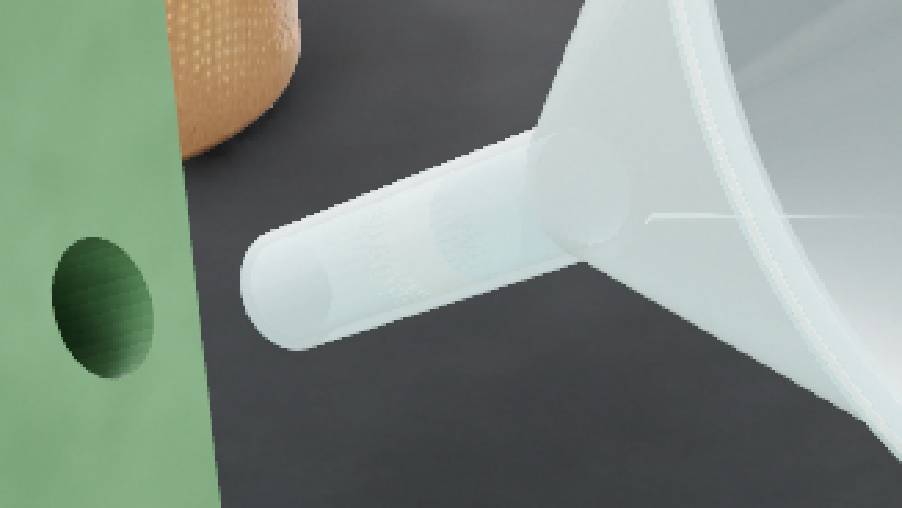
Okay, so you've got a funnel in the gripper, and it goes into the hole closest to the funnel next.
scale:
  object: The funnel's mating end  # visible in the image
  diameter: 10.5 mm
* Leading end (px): (291, 289)
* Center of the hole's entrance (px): (103, 308)
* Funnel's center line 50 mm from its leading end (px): (661, 158)
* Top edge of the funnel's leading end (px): (273, 230)
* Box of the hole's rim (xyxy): [52, 237, 153, 379]
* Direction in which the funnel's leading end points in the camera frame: [-0.57, 0.23, 0.79]
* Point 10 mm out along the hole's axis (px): (187, 285)
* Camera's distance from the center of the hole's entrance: 50.2 cm
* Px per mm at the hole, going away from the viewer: 7.9
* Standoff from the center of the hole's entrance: 22.2 mm
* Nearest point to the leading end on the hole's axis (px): (293, 255)
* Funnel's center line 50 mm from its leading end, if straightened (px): (764, 161)
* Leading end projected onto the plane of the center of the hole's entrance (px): (100, 341)

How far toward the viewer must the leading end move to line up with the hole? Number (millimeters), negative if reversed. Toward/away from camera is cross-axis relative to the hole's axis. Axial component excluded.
-1.4

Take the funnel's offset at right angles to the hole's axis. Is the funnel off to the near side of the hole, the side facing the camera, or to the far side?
near

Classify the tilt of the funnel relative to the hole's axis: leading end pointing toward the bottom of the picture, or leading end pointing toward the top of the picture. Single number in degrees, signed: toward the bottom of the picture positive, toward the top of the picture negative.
3

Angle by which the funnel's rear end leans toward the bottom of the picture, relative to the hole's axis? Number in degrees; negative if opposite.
-3

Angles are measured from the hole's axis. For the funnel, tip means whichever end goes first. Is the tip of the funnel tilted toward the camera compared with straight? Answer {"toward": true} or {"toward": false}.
{"toward": false}

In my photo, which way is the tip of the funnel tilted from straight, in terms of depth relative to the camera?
Away from the camera
